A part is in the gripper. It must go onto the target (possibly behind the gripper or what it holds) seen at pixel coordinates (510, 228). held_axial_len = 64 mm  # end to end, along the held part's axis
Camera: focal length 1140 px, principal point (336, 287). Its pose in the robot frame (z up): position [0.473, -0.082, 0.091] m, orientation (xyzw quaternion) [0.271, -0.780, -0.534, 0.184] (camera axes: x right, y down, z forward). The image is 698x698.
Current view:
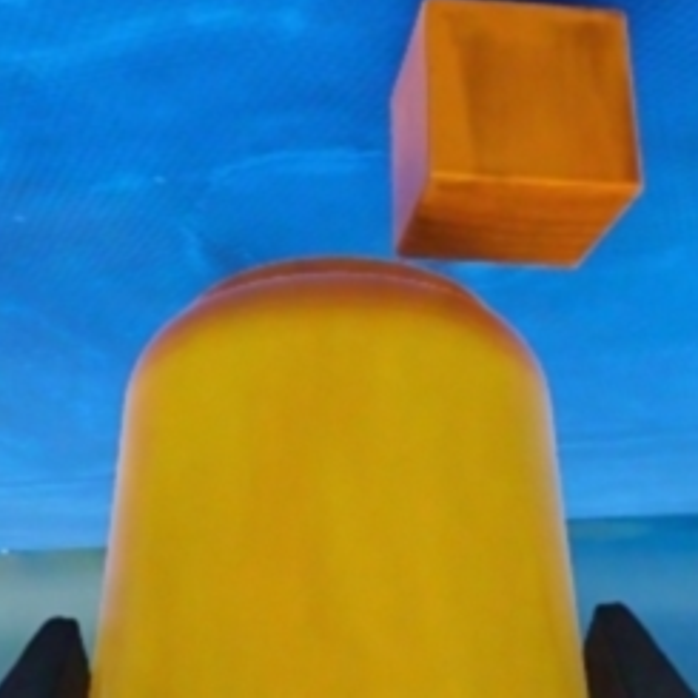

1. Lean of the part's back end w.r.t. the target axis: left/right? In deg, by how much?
right, 1°
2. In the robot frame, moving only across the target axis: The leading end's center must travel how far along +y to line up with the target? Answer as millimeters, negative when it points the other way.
-15.3
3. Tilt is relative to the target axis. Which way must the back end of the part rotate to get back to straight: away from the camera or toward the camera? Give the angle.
Away from the camera, 9°
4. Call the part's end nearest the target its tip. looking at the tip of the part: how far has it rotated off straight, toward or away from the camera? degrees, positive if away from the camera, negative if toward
+9°
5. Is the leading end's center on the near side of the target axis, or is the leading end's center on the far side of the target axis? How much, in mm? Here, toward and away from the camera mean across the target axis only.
far side, 0.9 mm
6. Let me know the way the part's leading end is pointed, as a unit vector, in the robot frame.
[-0.10, 0.13, -0.99]
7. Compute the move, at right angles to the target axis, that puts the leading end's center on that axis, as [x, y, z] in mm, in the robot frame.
[-15.2, -15.3, 0.0]
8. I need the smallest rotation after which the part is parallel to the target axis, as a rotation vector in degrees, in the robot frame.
[-7, -5, 0]
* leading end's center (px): (337, 336)
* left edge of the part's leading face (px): (183, 342)
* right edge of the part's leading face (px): (495, 330)
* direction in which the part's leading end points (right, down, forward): [0.00, -0.86, 0.51]
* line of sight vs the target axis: 66°
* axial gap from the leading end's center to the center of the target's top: 13.4 mm
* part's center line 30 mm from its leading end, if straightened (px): (337, 589)
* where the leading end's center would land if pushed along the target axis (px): (337, 236)
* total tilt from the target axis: 9°
